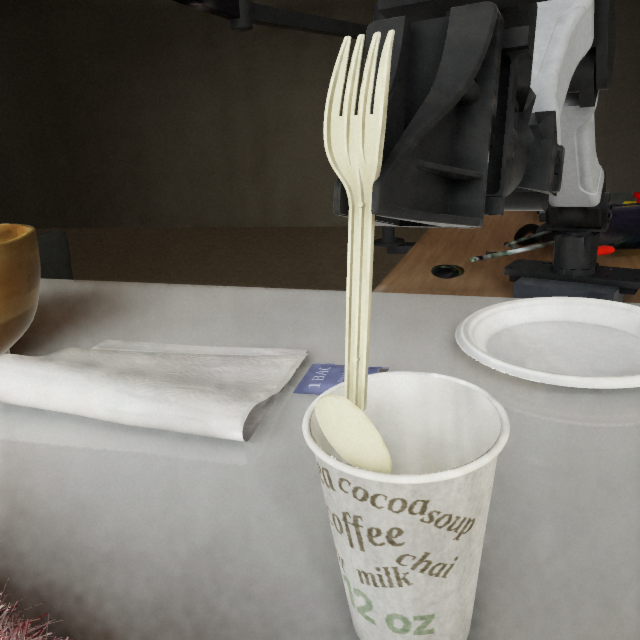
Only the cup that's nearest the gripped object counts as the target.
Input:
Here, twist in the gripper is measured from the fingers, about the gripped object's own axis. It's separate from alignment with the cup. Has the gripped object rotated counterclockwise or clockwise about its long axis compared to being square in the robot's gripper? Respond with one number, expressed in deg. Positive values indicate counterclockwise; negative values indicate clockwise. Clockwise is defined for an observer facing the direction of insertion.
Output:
1.0
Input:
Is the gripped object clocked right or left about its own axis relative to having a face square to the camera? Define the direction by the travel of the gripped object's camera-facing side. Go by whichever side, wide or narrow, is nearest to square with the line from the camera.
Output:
Left
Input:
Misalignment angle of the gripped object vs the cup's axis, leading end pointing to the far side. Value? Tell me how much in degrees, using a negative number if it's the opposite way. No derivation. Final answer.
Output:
-9.4
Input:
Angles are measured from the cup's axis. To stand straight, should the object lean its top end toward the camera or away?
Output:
toward
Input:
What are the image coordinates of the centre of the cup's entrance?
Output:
(404, 415)
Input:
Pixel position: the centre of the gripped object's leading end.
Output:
(354, 409)
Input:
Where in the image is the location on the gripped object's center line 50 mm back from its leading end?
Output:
(358, 294)
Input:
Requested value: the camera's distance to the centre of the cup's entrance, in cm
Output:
24.2 cm
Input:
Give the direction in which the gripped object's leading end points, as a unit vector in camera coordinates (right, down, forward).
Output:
[-0.02, 0.98, 0.20]
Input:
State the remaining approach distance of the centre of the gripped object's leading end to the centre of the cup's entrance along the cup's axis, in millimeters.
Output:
5.5 mm
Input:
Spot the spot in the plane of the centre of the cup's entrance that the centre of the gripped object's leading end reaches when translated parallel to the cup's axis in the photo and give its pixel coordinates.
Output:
(355, 420)
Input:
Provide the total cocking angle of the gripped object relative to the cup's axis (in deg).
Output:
10.7°
